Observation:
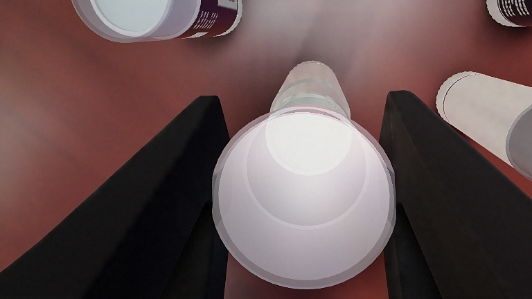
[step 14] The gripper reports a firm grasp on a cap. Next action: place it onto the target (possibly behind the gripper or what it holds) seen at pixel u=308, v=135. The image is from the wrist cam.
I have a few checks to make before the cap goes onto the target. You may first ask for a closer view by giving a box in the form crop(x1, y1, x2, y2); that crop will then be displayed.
crop(190, 19, 470, 299)
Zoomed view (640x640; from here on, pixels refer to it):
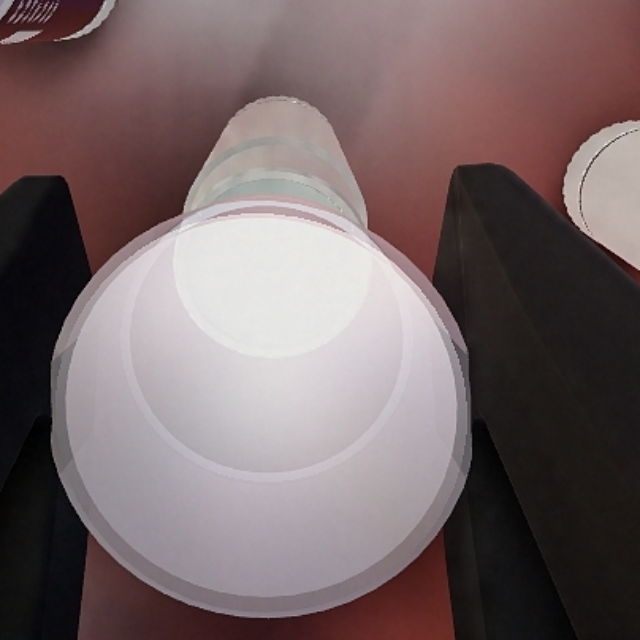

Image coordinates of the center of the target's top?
(271, 266)

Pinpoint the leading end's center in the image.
(264, 342)

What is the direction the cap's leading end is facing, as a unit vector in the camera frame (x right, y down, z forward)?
[0.12, -0.13, 0.98]

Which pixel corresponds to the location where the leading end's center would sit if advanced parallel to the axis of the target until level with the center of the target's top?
(269, 263)

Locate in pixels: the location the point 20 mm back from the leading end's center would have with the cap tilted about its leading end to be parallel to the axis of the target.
(257, 447)

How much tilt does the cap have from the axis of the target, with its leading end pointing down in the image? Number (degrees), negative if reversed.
9

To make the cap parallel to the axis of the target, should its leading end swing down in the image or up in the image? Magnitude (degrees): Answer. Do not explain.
Up, 9 deg

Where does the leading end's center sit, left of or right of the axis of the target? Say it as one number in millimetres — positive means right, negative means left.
-0.3

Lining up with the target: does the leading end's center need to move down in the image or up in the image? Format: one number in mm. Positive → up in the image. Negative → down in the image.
-0.3
